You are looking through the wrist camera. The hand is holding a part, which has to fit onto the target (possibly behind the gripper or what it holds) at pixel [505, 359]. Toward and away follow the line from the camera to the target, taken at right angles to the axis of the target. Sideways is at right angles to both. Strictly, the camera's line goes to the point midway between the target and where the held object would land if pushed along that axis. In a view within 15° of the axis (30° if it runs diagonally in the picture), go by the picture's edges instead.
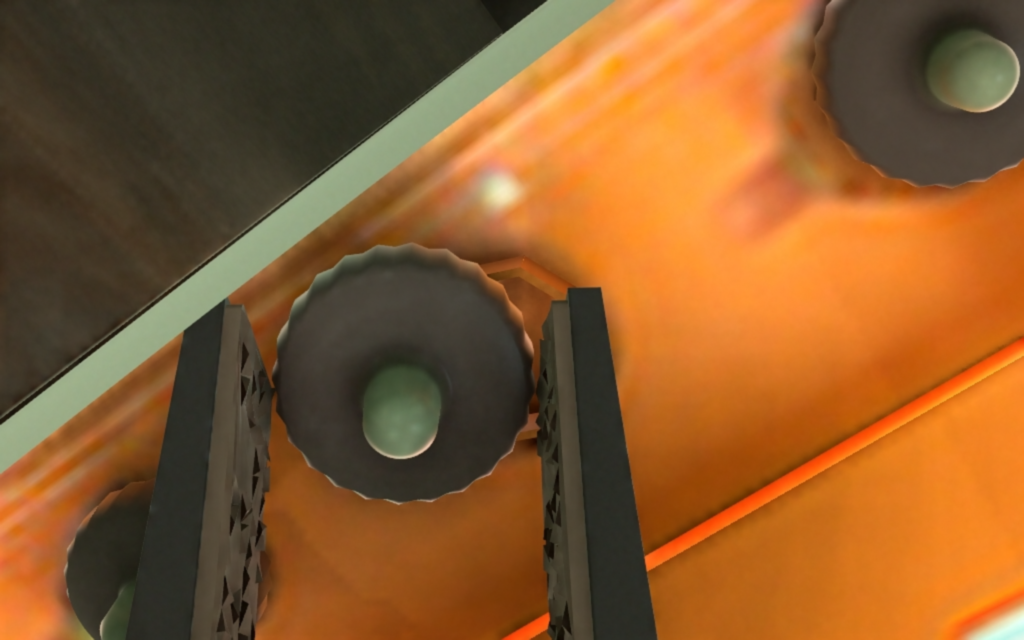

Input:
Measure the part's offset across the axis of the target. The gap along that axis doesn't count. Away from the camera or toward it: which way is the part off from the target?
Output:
toward
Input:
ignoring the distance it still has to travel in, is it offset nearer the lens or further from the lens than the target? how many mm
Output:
nearer the lens, 1.2 mm
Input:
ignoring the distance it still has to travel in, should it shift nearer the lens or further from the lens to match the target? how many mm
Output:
further from the lens, 1.2 mm
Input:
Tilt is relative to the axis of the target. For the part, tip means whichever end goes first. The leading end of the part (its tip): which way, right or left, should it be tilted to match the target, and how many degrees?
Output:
Right, 7.7°
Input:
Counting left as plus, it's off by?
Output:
13.4 mm
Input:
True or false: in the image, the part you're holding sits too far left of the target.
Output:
True
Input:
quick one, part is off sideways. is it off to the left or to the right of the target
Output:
to the left
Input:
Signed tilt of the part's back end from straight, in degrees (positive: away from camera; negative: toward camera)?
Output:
-5.4°
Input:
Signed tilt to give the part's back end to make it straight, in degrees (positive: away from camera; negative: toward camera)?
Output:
+5.4°
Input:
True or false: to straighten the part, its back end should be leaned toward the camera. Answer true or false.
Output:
false
